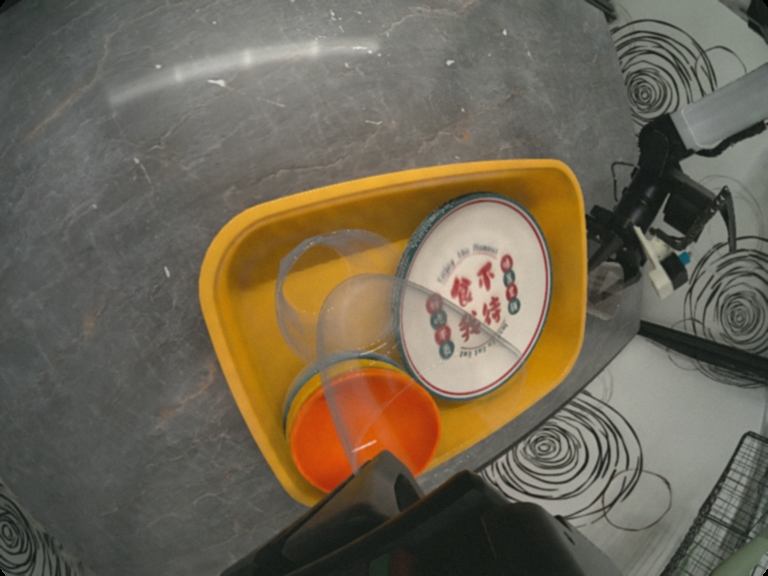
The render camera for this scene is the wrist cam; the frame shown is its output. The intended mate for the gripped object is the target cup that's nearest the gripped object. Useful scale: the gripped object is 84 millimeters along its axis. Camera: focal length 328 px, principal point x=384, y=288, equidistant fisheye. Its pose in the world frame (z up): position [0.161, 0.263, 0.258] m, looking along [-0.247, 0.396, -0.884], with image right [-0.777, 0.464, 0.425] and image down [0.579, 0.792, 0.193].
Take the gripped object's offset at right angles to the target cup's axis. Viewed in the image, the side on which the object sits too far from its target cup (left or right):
Right
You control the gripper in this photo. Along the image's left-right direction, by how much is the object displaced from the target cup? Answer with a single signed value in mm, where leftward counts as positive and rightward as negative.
-3 mm
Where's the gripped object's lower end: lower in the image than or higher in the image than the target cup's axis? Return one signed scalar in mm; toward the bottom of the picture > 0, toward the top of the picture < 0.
3
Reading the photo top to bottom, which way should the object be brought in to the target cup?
Toward the top
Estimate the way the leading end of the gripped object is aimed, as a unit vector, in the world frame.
[-0.12, -0.23, -0.97]
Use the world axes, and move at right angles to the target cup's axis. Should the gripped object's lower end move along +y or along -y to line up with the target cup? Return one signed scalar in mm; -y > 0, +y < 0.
4
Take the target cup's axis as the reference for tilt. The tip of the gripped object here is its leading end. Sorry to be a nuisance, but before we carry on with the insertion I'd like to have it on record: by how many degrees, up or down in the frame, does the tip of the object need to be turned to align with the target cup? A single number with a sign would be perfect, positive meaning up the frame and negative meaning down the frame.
-15°
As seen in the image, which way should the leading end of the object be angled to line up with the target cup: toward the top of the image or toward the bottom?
bottom
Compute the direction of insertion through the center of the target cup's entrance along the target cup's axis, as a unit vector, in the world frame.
[0.00, 0.00, -1.00]
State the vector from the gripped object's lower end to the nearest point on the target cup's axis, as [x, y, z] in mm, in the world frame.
[0.9, -3.5, 0.0]
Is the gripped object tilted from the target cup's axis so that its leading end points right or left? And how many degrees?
1 deg left
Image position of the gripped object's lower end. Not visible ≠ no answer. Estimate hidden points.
x=361, y=313
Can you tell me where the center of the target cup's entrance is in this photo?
x=351, y=305
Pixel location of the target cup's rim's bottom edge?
x=353, y=369
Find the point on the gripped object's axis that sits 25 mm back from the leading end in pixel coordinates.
x=380, y=339
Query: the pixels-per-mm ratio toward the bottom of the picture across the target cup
1.7
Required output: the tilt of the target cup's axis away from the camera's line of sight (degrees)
24
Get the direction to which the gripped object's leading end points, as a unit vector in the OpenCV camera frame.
[-0.42, -0.44, 0.80]
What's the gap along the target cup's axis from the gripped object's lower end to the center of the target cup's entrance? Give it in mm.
9 mm
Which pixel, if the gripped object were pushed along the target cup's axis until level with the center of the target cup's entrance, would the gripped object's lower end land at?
x=355, y=309
